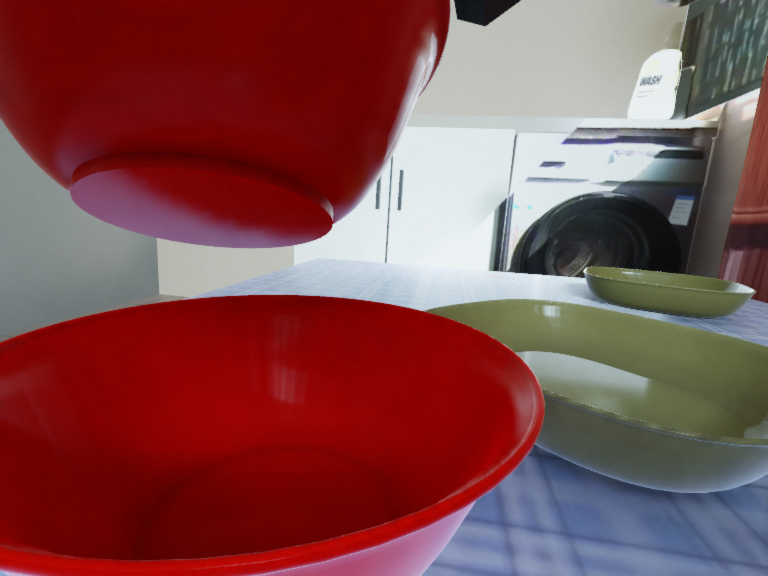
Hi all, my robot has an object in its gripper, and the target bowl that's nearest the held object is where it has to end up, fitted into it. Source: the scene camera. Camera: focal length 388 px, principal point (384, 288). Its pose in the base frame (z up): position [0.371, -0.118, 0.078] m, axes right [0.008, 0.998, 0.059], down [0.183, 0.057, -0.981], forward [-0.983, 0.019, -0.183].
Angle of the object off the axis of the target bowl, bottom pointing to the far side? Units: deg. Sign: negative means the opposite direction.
-19
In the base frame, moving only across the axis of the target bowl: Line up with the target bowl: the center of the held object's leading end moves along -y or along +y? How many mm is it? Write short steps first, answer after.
Move right ≈ 12.9 mm, along [-0.32, 0.95, 0.00]
Move to the far side ≈ -14.8 mm, along [-0.95, -0.32, 0.00]
y: 12.9 × 0.95 + -14.8 × -0.32 = 17.0 mm
Answer: +y, 17.0 mm
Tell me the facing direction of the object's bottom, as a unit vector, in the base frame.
[0.33, 0.06, -0.94]
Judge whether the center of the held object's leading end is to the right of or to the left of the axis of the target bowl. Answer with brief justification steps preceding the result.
Bottom at (217, 219), target bowl at (277, 347)
Gap along the axis ≈ 27.2 mm
Pushed straight in, it lands at (219, 330)
Its miss has a component of 58.0 px left
Scale that way ≈ 4.5 px/mm
Offset = 58.0 / 4.5 = 12.9 mm
Answer: Left
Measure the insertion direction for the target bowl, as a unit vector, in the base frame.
[0.00, 0.00, -1.00]
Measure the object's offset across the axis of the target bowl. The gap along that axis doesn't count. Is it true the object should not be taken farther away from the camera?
Yes
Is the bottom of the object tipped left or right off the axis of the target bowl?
Left
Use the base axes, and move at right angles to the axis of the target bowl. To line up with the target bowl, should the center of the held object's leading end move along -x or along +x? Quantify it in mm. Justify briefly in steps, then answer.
Move right ≈ 12.9 mm, along [-0.32, 0.95, 0.00]
Move to the far side ≈ -14.8 mm, along [-0.95, -0.32, 0.00]
x: 12.9 × -0.32 + -14.8 × -0.95 = 9.9 mm
Answer: +x, 9.9 mm
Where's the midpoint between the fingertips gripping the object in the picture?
(330, 156)
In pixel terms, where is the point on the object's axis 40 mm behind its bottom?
(225, 66)
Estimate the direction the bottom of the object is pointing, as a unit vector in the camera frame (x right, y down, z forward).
[0.01, 0.99, -0.15]
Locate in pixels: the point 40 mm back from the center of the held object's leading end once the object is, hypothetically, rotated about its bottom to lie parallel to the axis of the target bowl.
(213, 32)
